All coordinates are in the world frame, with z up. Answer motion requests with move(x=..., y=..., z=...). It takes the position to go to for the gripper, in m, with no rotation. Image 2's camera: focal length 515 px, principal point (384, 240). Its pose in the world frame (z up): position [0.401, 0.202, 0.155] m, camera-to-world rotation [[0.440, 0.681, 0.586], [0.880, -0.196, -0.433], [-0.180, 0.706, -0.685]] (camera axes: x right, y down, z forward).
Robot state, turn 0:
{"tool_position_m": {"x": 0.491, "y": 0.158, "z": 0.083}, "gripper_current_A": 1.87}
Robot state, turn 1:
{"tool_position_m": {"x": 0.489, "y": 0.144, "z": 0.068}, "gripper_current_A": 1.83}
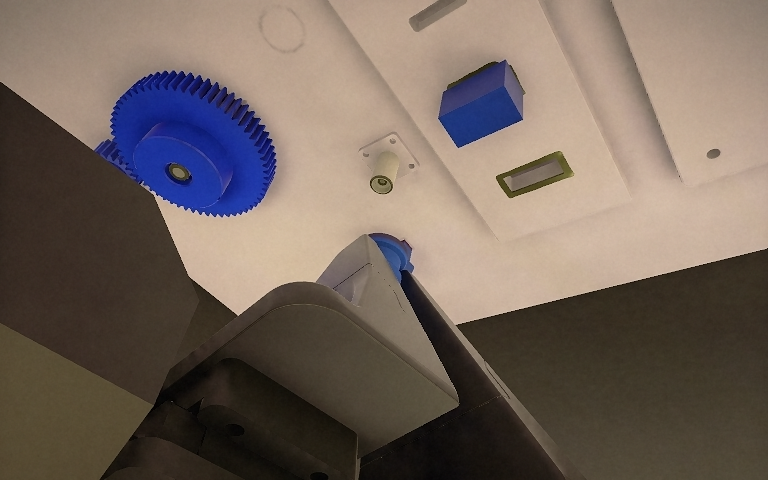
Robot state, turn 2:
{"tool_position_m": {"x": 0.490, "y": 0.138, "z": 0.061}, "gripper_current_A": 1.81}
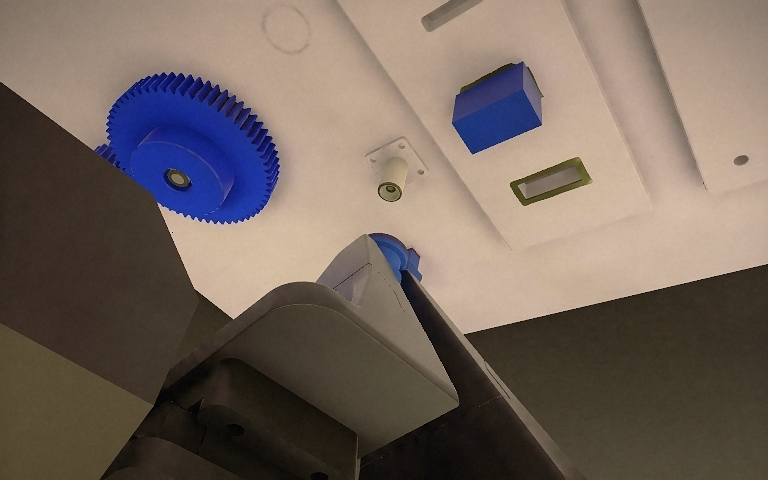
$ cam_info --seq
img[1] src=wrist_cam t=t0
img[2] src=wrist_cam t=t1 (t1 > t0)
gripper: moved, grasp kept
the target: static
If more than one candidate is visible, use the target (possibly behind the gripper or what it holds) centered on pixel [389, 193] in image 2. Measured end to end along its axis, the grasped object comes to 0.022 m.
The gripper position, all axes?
{"x": 0.490, "y": 0.138, "z": 0.061}
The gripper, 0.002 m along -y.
move(x=0.490, y=0.136, z=0.061)
